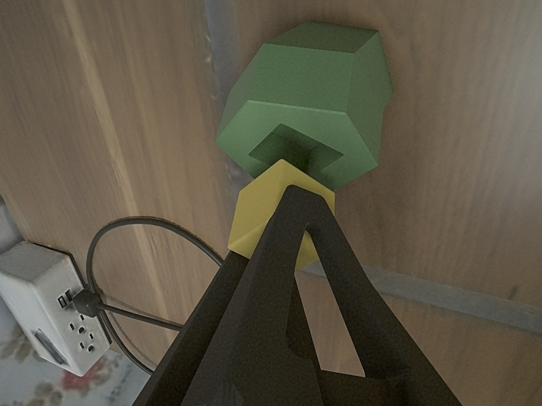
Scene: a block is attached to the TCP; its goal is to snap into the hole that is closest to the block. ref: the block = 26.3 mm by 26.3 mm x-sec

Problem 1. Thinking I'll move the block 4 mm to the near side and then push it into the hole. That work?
No. Swing the block's back end 3° left and 12° to the far side, pivoting on its leading end. Turn it 8° counterclockwise, as seen from its back end. Then make that move, and guide it straight in.
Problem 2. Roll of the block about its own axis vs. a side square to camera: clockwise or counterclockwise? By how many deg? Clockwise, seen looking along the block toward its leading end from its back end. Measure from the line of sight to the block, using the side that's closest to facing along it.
Clockwise, 36°
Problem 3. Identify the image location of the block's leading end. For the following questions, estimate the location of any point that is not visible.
(286, 191)
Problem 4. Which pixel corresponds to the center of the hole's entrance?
(294, 154)
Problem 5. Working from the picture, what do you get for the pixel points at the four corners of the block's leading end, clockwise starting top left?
(238, 190), (281, 156), (336, 192), (290, 220)
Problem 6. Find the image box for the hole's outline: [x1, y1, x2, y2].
[247, 122, 344, 180]
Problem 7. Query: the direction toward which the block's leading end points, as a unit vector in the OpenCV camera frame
[0.12, -0.78, 0.61]
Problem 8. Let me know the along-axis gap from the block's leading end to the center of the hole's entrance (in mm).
14 mm
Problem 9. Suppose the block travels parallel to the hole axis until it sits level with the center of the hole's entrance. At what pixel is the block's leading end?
(292, 160)
